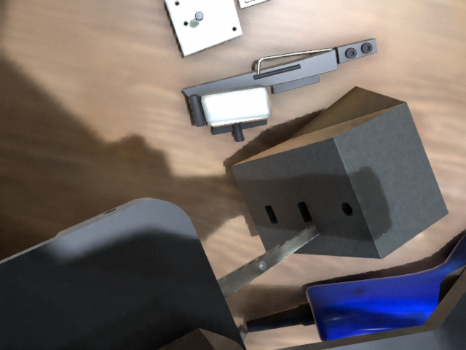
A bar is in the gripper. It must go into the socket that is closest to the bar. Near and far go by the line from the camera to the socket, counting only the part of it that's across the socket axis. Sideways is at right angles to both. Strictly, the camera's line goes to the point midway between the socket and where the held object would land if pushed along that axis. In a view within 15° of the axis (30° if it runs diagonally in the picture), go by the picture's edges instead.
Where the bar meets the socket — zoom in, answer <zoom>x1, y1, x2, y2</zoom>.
<zoom>250, 170, 350, 270</zoom>
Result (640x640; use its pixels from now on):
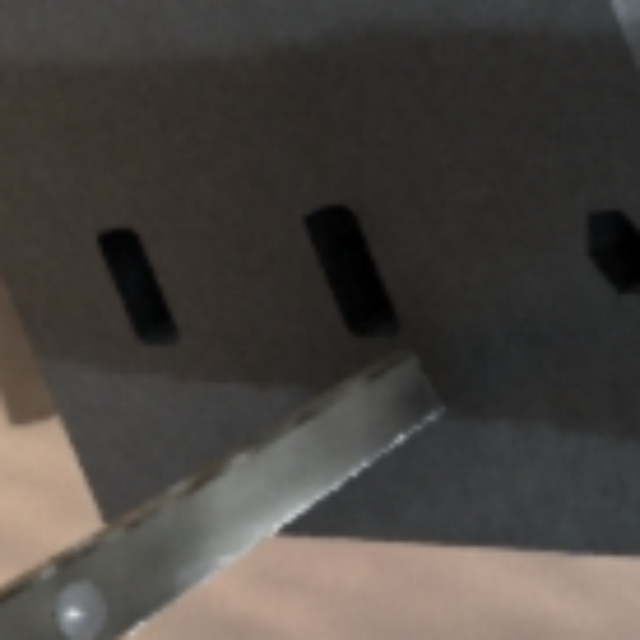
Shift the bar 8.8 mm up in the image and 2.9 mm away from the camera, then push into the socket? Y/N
Yes. It's already straight, so go ahead.
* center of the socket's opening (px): (350, 271)
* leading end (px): (424, 377)
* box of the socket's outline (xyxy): [298, 203, 404, 338]
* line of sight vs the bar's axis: 57°
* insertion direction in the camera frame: [0.81, -0.38, 0.46]
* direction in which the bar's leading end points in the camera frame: [0.79, -0.39, 0.47]
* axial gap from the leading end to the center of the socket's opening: 1.0 mm
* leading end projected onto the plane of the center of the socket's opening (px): (435, 371)
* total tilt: 1°
